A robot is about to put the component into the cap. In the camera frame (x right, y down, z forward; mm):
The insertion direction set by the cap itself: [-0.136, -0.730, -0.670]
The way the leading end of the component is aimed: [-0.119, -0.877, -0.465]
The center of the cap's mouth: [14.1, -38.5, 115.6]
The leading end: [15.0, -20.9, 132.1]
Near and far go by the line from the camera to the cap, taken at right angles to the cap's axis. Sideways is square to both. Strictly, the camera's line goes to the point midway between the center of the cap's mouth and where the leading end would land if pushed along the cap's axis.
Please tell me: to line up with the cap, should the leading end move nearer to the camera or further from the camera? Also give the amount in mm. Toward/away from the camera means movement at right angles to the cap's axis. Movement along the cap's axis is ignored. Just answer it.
nearer, 0.1 mm
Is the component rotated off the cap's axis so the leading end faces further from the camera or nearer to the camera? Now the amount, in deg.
further, 14 degrees
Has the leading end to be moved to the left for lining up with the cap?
no
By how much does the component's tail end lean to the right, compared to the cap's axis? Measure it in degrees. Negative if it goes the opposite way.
0
